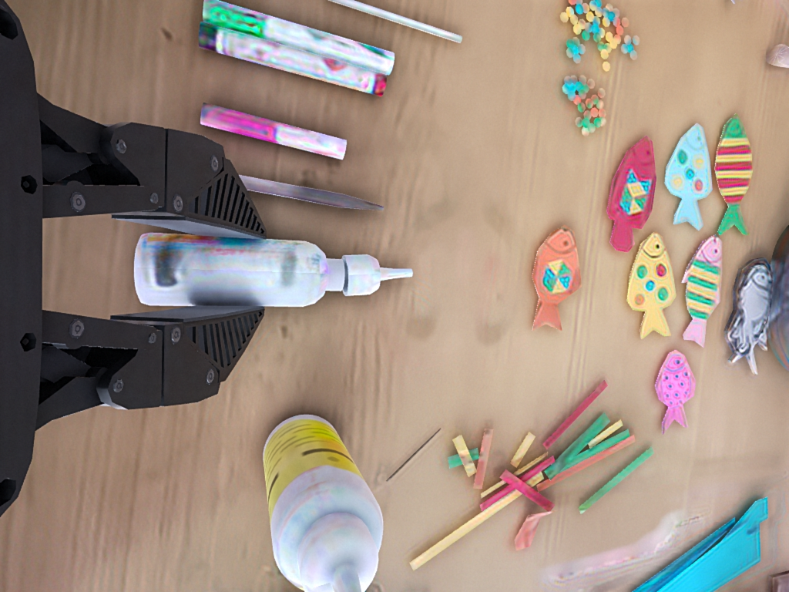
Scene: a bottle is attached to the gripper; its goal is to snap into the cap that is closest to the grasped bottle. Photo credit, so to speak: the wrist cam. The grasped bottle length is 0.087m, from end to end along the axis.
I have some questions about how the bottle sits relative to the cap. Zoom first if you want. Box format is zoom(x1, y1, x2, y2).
zoom(220, 190, 400, 370)
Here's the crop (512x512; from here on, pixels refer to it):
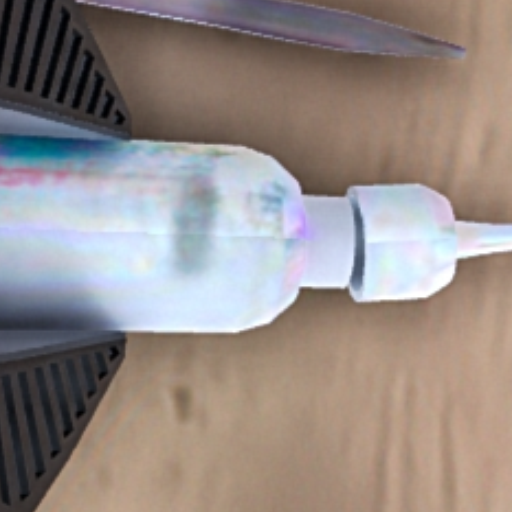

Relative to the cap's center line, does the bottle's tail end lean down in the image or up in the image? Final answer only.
up

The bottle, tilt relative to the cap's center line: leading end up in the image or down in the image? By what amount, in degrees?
down, 4.1°
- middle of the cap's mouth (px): x=354, y=243
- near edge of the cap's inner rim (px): x=365, y=243
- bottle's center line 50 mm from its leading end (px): x=33, y=232
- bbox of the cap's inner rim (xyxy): [343, 195, 365, 292]
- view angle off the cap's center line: 77.7°
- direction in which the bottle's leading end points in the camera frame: [0.94, 0.01, 0.34]
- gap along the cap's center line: 1.7 mm
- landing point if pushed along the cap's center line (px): x=353, y=242
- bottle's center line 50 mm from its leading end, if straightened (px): x=34, y=255
